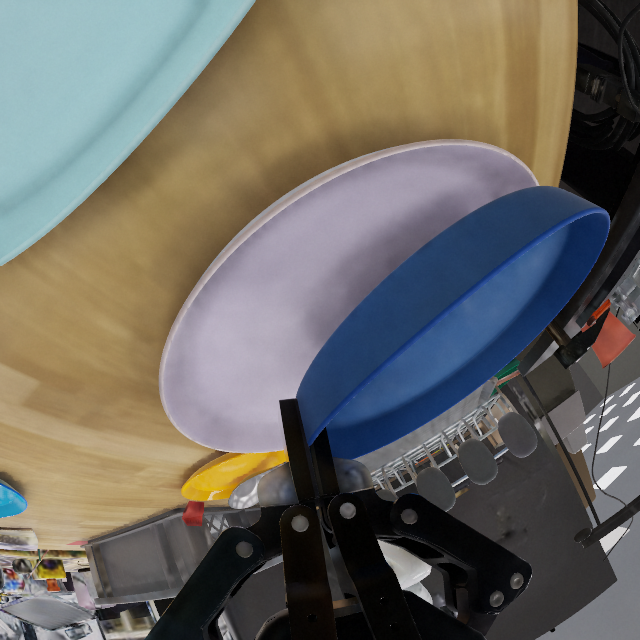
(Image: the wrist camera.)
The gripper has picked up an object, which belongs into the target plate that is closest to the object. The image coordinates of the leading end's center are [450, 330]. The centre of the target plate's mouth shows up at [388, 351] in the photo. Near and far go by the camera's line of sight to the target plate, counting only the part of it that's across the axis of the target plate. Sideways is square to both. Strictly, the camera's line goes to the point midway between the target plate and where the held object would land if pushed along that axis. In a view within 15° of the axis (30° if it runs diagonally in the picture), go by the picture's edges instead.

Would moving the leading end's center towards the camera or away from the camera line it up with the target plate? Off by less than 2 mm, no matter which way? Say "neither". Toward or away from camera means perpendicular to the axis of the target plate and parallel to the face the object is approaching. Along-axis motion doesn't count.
away
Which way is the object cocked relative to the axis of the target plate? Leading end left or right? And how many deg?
1° left
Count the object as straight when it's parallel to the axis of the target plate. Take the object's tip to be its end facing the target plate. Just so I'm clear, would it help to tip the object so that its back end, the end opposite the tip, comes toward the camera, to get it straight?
Yes
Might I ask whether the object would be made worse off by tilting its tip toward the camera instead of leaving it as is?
Yes
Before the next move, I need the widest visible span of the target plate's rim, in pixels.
431
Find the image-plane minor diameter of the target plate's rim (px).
225
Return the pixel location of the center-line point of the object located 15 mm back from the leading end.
[468, 353]
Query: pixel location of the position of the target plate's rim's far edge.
[425, 386]
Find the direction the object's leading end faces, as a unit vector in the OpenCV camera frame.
[-0.44, -0.73, 0.52]
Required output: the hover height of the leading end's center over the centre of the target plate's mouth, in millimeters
17
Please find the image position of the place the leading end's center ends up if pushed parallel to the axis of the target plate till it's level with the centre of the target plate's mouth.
[431, 306]
